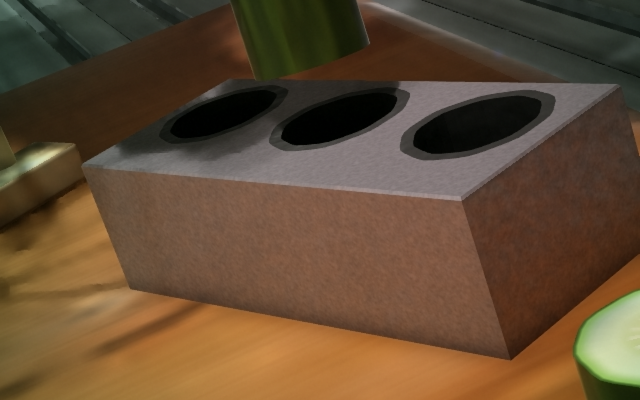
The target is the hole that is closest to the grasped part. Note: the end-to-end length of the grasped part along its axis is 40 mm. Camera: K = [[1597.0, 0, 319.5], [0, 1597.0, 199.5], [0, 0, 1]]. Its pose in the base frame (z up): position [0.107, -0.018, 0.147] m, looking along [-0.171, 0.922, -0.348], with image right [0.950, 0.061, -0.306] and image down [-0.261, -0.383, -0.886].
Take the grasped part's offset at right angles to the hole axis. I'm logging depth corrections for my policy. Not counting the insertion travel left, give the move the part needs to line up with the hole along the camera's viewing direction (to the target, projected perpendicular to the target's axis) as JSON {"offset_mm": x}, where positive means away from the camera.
{"offset_mm": -2.8}

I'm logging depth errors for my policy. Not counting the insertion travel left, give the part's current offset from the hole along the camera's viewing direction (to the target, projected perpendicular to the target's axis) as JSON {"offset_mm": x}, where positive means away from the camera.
{"offset_mm": 2.8}

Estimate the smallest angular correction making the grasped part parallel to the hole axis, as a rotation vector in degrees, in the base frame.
[10, 1, 0]

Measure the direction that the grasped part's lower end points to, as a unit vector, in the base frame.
[0.01, -0.17, -0.98]

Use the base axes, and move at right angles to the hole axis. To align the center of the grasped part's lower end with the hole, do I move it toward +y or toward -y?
-y

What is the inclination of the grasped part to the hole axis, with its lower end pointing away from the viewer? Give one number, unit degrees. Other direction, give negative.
-10.0

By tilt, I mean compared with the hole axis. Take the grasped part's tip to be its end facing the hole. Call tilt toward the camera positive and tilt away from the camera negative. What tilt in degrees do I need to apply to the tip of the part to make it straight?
-10.0°

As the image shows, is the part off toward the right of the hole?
No

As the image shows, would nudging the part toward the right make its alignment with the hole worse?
No

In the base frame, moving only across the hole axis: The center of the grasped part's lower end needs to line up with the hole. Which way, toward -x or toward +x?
+x
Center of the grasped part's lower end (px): x=311, y=62
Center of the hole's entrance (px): x=338, y=118
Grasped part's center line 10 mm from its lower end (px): x=298, y=19
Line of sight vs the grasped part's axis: 84.4°
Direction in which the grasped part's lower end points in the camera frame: [0.30, 0.94, 0.18]
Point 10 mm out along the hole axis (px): x=325, y=78
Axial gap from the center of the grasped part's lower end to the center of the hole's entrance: 13.8 mm
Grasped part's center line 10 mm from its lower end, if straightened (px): x=298, y=21
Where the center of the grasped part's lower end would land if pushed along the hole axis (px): x=330, y=117
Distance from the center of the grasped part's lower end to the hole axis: 3.2 mm
